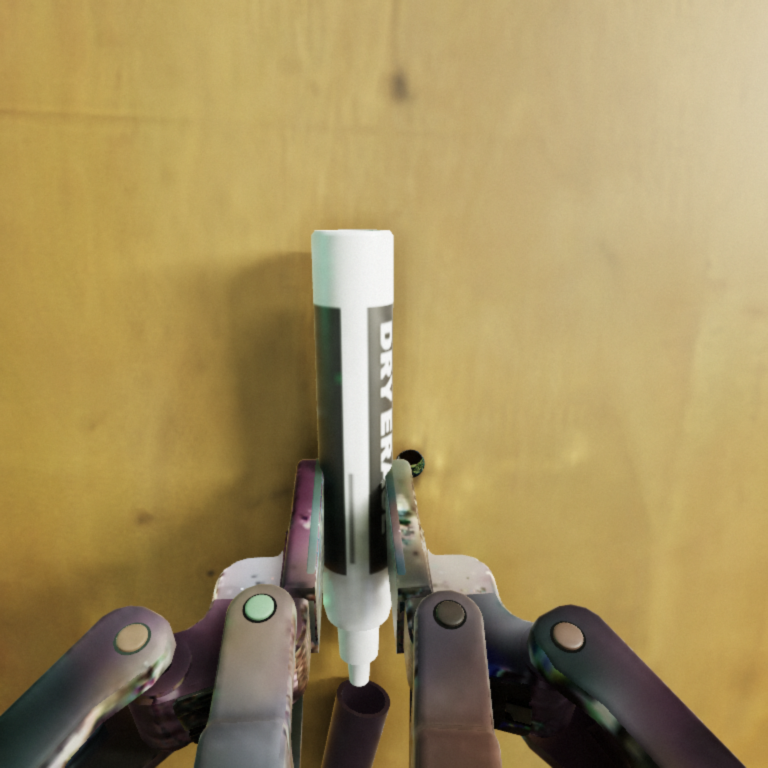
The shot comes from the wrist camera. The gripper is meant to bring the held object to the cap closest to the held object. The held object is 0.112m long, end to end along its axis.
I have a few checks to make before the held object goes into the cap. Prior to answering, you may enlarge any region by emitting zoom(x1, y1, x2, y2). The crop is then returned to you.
zoom(280, 598, 450, 768)
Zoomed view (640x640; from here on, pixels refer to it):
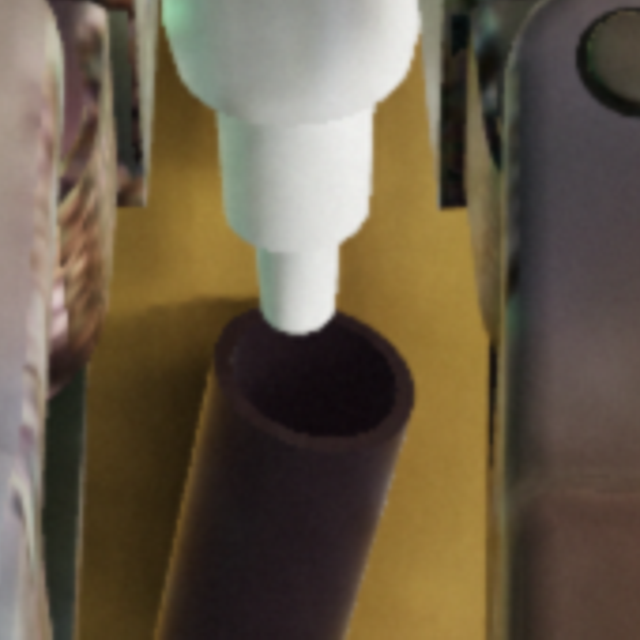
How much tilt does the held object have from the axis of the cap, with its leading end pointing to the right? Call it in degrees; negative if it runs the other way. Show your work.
Leading end at x=298, y=306
20 mm back along its center line: x=294, y=53
If it were straight, that would be at x=362, y=46
The difference has a component of 63.9 px to the left
At about 15.07 px/mm, that's 63.9 / 15.07 = 4.2 mm
Its tail end leans asin(4.2 / 20) = 12° that way, so its leading end points to the right
Final answer: 12
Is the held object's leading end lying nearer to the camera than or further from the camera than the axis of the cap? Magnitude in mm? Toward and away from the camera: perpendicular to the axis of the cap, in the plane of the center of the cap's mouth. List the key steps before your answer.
Leading end at x=298, y=306, cap at x=314, y=374
Gap along the axis ≈ 5.8 mm
Pushed straight in, it lands at x=280, y=379
Its miss has a component of 14.6 px nearer to the camera
Scale that way ≈ 9.93 px/mm
Offset = 14.6 / 9.93 = 1.5 mm
Final answer: nearer, 1.5 mm
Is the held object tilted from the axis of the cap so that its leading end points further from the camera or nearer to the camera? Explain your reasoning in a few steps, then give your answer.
If it were straight, the held object would be seen about 54° from end-on
It's seen about 49° from end-on
Its tail end leans 54 - 49 = 5° nearer to the camera, so its leading end points further from the camera
Final answer: further
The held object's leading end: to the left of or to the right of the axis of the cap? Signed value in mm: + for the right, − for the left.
-2.2
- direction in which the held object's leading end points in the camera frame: [0.00, 0.96, 0.26]
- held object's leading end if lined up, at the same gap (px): x=332, y=301
